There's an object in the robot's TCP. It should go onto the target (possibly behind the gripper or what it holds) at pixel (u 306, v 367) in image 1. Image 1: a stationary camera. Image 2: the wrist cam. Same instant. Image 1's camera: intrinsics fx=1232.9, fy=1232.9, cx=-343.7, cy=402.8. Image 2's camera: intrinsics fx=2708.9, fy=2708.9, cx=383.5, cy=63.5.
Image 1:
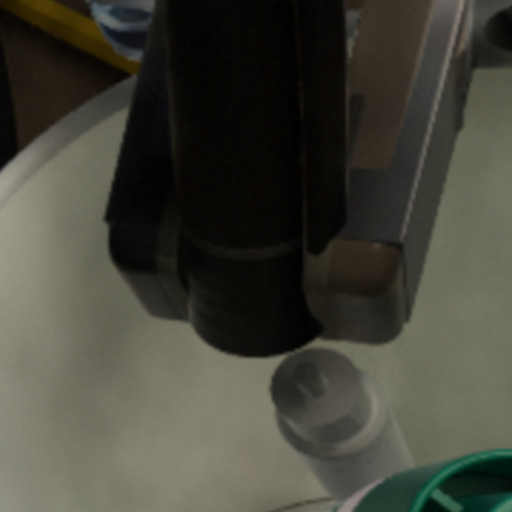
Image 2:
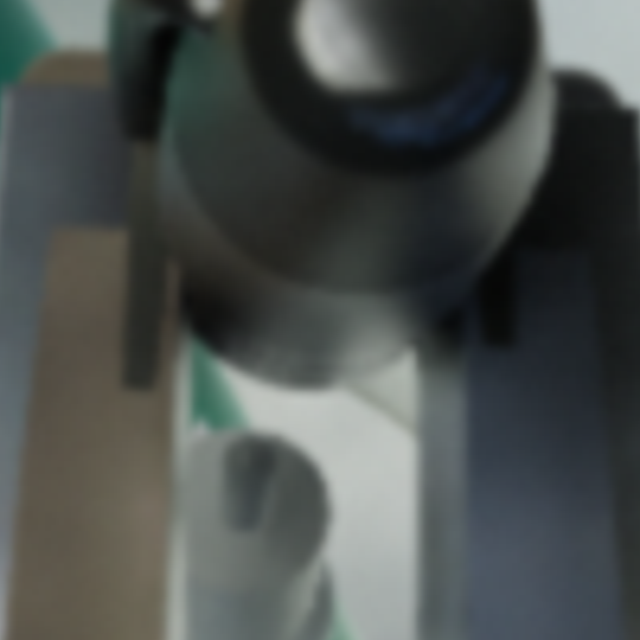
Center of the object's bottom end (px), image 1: [260, 307]
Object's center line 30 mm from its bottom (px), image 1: [247, 50]
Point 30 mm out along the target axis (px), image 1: [282, 190]
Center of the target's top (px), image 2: [250, 457]
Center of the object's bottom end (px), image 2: [309, 243]
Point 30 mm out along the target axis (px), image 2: [289, 332]
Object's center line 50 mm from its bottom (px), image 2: [387, 14]
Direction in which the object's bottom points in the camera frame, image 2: [-0.06, 0.17, 0.98]
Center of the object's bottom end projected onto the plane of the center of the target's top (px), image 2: [281, 337]
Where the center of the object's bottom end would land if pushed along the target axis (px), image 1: [278, 412]
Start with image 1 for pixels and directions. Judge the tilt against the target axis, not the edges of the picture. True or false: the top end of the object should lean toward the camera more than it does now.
True
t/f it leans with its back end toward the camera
false
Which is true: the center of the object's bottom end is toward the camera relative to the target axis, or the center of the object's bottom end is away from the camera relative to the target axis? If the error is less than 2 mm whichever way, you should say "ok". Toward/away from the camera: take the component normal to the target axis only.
Toward
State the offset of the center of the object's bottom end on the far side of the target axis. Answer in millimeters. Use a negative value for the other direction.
-5.1
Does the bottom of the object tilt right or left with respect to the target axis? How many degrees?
Left, 4°
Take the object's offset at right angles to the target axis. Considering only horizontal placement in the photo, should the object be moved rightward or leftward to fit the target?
It should be moved rightward.
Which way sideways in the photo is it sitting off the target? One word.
left
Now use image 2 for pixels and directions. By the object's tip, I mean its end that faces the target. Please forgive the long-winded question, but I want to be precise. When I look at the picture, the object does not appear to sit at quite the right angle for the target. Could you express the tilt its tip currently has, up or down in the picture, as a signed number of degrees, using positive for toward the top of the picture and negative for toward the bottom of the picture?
+7°
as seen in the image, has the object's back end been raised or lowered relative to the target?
it's been lowered.
